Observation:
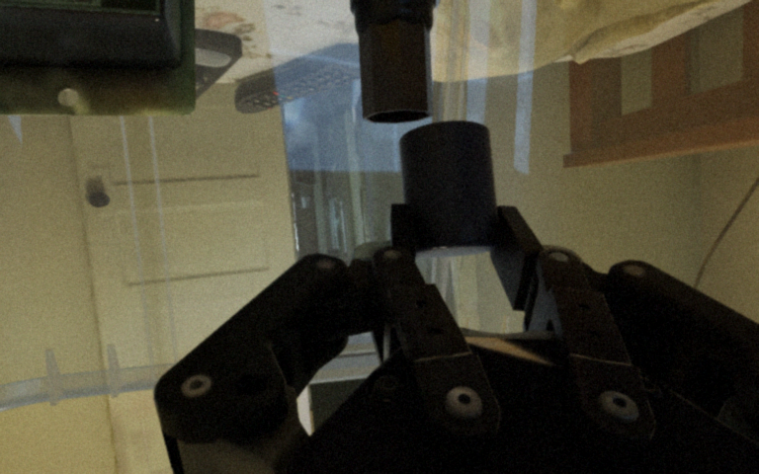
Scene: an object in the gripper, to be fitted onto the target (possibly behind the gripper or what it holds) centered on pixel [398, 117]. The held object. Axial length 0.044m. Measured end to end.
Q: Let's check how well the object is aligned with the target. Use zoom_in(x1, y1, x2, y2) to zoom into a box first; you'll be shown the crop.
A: zoom_in(330, 30, 580, 280)
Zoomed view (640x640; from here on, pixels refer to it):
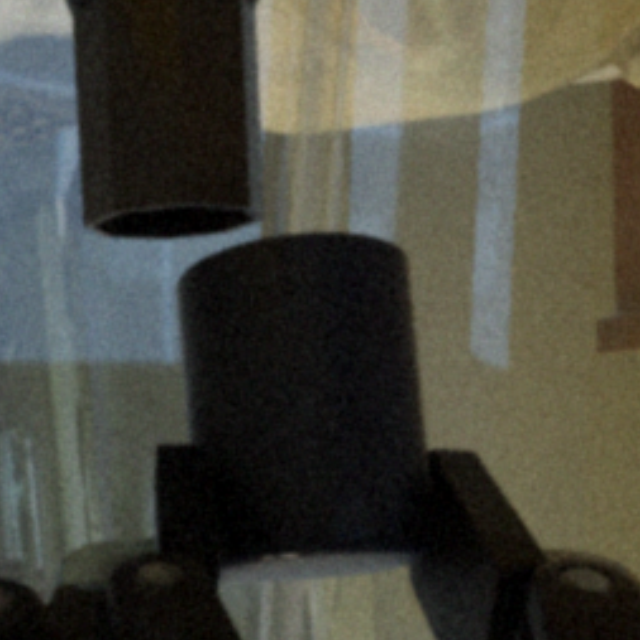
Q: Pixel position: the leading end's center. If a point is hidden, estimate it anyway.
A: (290, 278)
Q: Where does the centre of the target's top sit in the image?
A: (174, 223)
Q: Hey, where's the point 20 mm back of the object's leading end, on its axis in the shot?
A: (302, 407)
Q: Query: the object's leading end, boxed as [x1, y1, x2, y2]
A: [176, 231, 408, 317]
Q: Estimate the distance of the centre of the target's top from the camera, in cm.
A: 19.2 cm
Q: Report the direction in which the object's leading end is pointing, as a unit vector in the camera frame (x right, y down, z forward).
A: [-0.06, -0.99, 0.16]
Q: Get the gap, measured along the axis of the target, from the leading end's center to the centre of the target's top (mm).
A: 11.5
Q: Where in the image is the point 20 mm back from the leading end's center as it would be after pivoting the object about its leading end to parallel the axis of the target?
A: (296, 412)
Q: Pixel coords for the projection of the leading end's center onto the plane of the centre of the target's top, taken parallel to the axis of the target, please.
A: (287, 201)
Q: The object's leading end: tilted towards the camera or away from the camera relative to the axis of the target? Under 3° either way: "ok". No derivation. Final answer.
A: away
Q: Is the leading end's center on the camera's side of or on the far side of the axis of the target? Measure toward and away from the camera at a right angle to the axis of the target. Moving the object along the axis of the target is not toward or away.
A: camera's side
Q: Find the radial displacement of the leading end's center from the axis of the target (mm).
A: 20.5
